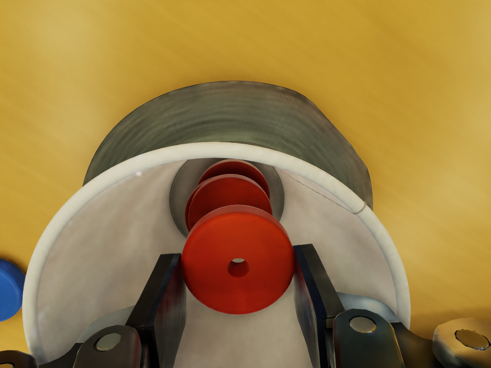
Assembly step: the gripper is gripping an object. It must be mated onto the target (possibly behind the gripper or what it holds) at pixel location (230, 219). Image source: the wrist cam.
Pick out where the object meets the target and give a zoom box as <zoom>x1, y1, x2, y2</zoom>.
<zoom>120, 130, 330, 340</zoom>
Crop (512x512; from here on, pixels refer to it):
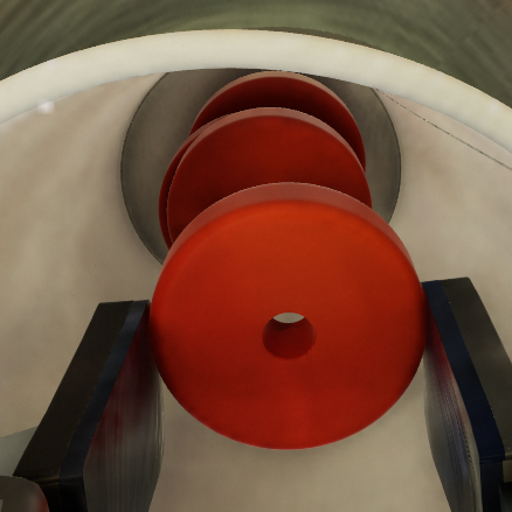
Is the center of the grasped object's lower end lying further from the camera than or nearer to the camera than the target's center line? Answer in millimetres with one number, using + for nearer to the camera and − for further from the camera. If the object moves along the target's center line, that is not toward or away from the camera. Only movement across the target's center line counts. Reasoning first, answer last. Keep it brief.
Leading end at (288, 300), target at (270, 218)
Gap along the axis ≈ 29.9 mm
Pushed straight on, it lands at (285, 224)
Its miss has a component of 5.7 px further from the camera
Scale that way ≈ 5.24 px/mm
Offset = 5.7 / 5.24 = 1.1 mm
Answer: -1.1
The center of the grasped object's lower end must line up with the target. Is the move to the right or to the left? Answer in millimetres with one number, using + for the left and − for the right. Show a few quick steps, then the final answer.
Leading end at (288, 300), target at (270, 218)
Gap along the axis ≈ 29.9 mm
Pushed straight on, it lands at (285, 224)
Its miss has a component of 15.3 px to the right
Scale that way ≈ 5.6 px/mm
Offset = 15.3 / 5.6 = 2.7 mm
Answer: +2.7
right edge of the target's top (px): (372, 217)
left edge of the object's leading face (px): (158, 302)
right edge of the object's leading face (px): (417, 298)
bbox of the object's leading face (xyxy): [158, 178, 416, 412]
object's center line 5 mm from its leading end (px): (288, 318)
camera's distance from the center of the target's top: 14.5 cm
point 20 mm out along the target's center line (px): (269, 265)
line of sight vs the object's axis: 28°
